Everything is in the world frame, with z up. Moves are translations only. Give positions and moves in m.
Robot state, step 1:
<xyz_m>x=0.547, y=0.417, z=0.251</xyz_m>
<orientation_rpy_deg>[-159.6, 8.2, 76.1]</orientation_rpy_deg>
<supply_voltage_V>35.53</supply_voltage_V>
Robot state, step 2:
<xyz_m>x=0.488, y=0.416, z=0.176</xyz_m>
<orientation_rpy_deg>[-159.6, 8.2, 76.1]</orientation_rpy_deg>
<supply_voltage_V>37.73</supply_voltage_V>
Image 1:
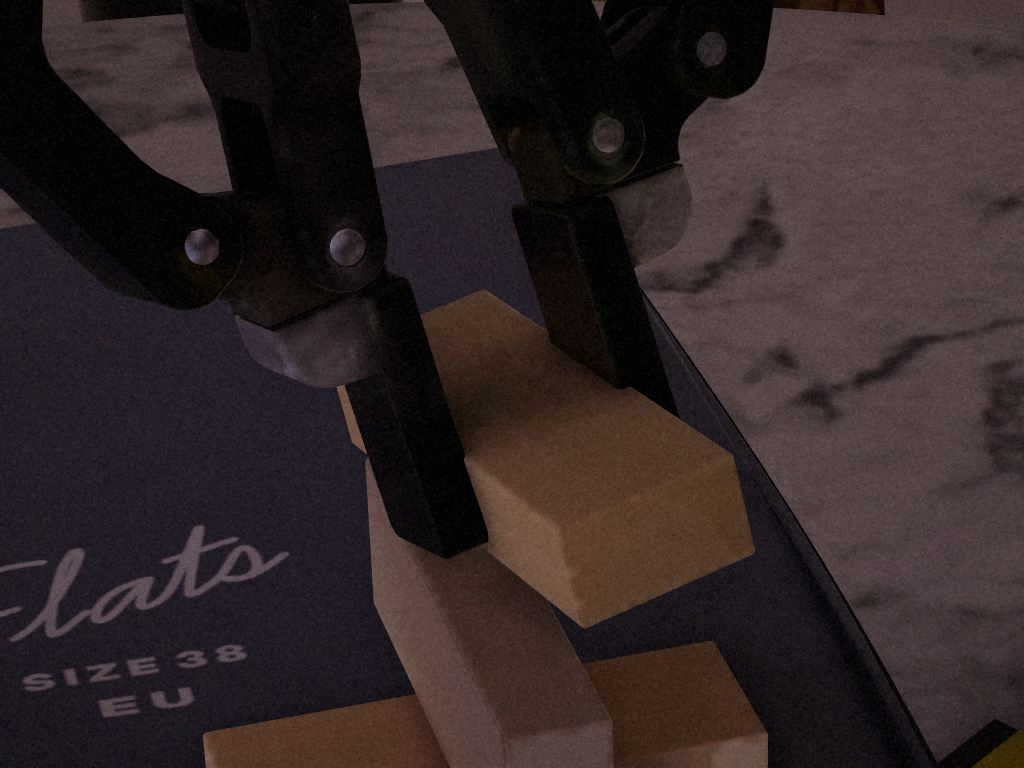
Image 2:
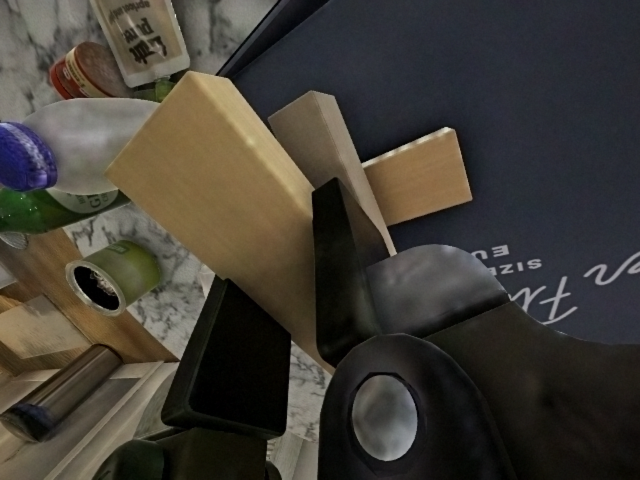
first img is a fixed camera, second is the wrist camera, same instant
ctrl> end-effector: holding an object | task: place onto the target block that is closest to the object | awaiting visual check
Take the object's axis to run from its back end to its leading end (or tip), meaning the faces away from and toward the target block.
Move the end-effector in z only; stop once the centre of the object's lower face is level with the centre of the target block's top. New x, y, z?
x=0.488, y=0.416, z=0.162

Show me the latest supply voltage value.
37.73 V

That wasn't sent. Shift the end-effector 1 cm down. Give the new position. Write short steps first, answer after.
Now at x=0.488, y=0.416, z=0.176
Move by x=0.000, y=0.000, z=-0.010
x: 0.488 + 0.000 = 0.488
y: 0.416 + 0.000 = 0.416
z: 0.176 - 0.010 = 0.166
=> x=0.488, y=0.416, z=0.166
